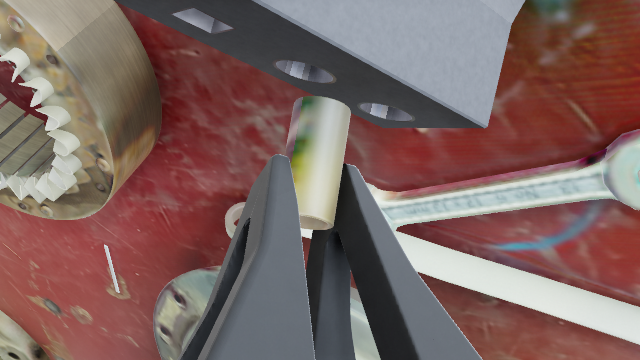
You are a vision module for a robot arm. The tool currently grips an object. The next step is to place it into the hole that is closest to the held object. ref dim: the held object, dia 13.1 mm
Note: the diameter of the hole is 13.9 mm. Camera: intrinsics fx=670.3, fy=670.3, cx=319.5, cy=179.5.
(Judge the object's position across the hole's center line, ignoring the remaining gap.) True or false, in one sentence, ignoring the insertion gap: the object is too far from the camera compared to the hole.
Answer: False, it is not too far from the camera.

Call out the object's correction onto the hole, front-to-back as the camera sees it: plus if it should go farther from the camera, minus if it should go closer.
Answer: +5.2 mm

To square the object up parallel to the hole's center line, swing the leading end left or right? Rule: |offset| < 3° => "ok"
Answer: Right

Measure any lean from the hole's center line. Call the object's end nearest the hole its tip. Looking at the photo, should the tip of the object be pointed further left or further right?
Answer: It should be pointed further right.

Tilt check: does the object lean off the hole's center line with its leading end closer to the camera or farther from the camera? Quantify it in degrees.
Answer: 10° farther
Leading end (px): [322, 108]
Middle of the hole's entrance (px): [304, 71]
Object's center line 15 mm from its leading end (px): [312, 169]
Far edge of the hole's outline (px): [302, 79]
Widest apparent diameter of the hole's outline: 59 px
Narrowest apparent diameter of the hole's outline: 16 px
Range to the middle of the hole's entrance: 16.1 cm
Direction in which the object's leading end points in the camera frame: [0.15, -0.94, 0.29]
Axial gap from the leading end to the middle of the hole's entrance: 8.5 mm
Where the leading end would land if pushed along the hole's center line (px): [331, 73]
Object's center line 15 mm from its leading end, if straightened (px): [305, 171]
